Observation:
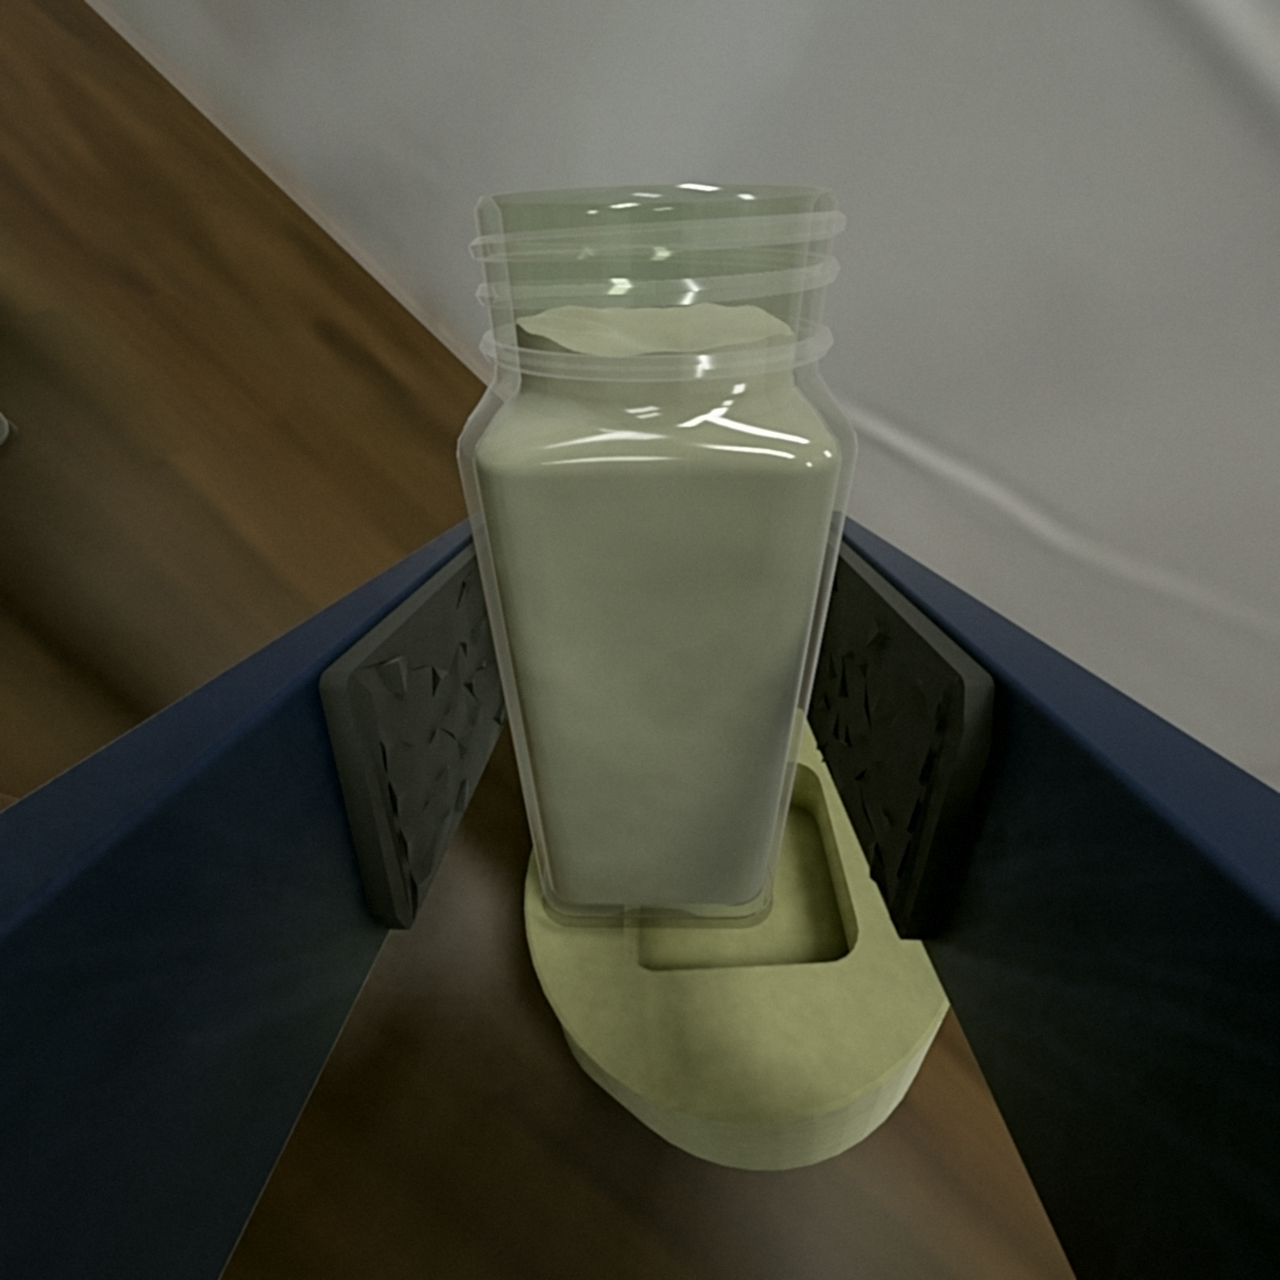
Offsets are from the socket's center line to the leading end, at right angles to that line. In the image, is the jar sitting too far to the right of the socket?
No

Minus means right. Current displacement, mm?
13.2 mm

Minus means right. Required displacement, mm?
-13.2 mm

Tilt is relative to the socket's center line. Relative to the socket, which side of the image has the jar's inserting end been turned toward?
Left

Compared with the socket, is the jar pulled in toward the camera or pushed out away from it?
Pushed out

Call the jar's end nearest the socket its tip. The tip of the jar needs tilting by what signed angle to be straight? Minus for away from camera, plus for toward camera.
-4.6°
